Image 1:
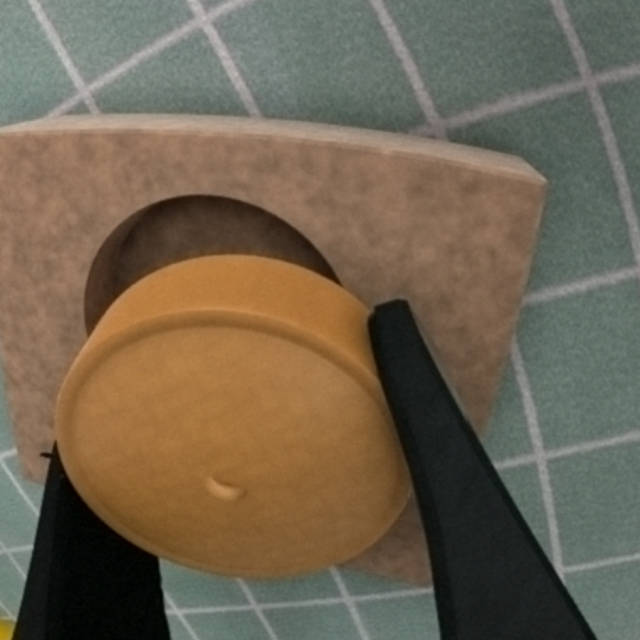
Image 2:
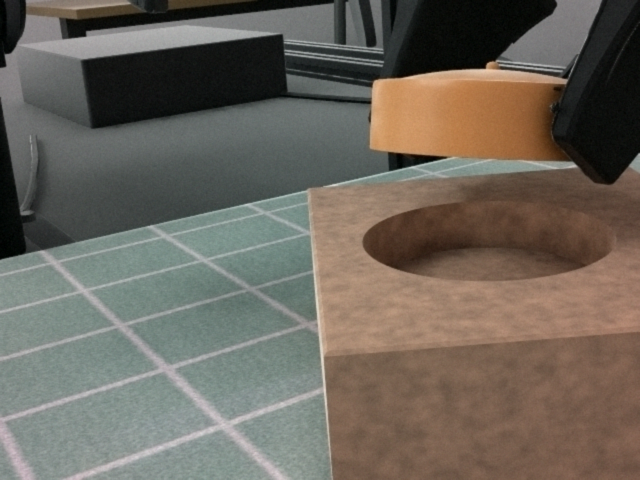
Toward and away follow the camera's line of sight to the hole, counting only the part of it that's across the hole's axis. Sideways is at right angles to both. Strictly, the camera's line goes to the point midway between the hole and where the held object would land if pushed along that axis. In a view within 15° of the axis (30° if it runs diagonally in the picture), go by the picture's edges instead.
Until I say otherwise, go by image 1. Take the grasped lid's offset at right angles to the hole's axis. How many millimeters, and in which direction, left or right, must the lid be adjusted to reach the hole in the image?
13 mm, left
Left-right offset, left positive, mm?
-13 mm
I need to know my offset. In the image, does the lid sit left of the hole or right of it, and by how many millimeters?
Right of it, 13 mm
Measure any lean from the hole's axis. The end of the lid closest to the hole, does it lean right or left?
It leans left.
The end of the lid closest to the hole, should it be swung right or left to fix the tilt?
It should be swung right.
